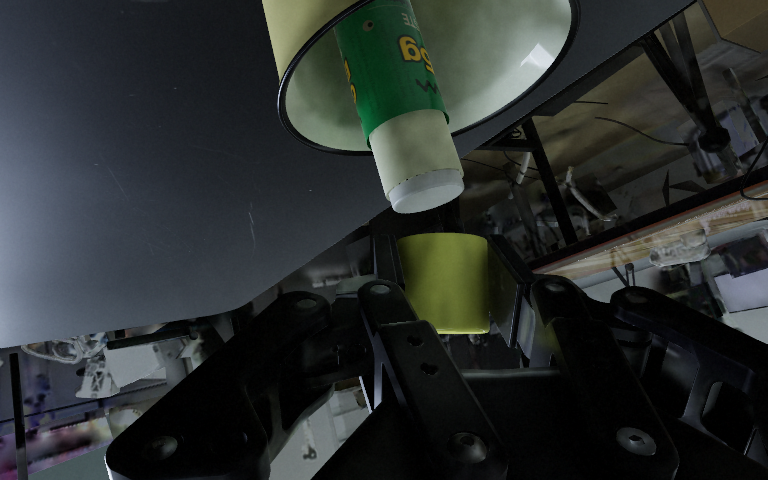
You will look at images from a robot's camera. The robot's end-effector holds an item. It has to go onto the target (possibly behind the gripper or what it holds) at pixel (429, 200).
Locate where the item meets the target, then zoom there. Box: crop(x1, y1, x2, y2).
crop(360, 140, 590, 370)
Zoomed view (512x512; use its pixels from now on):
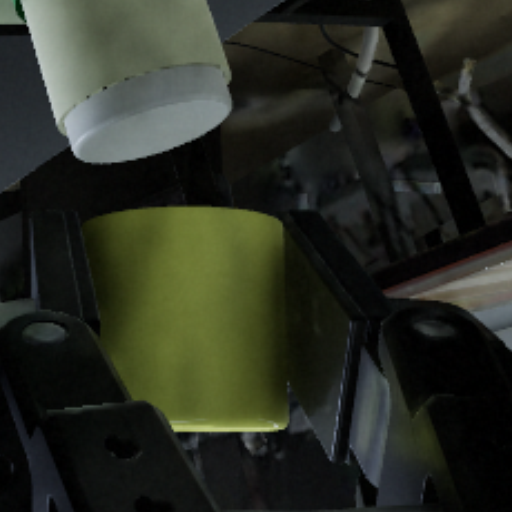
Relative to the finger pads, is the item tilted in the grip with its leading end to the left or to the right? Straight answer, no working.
right
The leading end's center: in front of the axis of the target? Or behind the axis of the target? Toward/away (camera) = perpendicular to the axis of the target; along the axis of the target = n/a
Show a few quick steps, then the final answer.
Leading end at (180, 228), target at (153, 133)
Gap along the axis ≈ 14.0 mm
Pushed straight on, it lands at (154, 142)
Its miss has a component of 8.2 px away from the viewer
Scale that way ≈ 1.83 px/mm
Offset = 8.2 / 1.83 = 4.5 mm
Answer: behind
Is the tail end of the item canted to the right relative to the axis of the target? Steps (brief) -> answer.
Leading end at (180, 228)
20 mm back along its center line: (182, 361)
If it were straight, that would be at (220, 356)
The difference has a component of 37.1 px to the left
At about 6.86 px/mm, that's 37.1 / 6.86 = 5.4 mm
Its tail end leans asin(5.4 / 20) = 16° that way, so its leading end points to the right
Answer: no
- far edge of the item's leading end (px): (186, 246)
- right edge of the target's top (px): (234, 108)
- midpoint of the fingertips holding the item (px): (171, 269)
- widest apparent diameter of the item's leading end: 202 px
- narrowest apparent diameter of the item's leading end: 41 px
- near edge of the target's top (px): (146, 109)
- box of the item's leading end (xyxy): [80, 205, 282, 246]
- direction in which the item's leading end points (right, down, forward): [0.01, -0.98, 0.21]
